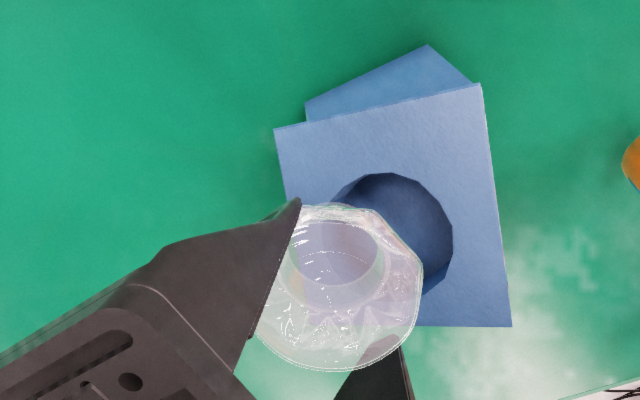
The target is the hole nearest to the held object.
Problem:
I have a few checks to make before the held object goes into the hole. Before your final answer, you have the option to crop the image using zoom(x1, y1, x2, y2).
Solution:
zoom(150, 40, 500, 390)
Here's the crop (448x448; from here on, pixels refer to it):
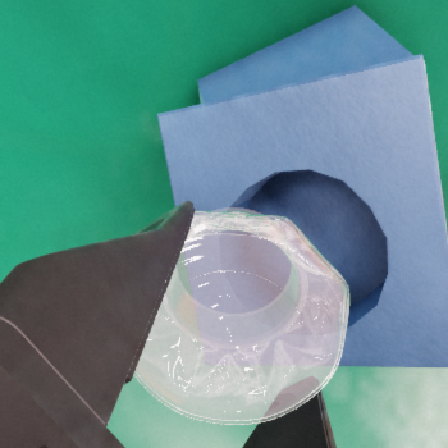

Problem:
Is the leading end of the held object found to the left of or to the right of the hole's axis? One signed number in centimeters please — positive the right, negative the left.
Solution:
-2.0

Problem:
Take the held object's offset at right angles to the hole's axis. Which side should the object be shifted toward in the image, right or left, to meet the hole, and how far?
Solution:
Right, 20 mm

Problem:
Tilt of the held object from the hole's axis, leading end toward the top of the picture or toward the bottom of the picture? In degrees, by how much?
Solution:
Up, 10°

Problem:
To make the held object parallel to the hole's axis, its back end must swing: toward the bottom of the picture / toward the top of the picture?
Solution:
Up

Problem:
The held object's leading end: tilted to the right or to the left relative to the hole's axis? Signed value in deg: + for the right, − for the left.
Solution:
-20

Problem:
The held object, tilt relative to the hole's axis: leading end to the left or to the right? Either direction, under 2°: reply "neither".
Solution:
Left

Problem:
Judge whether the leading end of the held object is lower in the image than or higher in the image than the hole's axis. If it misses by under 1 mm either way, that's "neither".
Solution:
Lower

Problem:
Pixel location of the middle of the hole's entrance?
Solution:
(298, 255)

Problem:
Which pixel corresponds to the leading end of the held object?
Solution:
(233, 264)

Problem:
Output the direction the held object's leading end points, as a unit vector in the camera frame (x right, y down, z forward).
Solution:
[0.05, -0.35, 0.94]

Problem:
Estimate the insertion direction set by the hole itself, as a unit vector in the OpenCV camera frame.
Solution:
[0.39, -0.17, 0.90]

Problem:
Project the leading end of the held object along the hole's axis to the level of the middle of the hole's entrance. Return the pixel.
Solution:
(242, 257)

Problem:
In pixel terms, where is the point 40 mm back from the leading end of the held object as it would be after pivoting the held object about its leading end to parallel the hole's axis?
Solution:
(180, 305)

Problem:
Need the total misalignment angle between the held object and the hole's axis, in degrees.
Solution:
22°
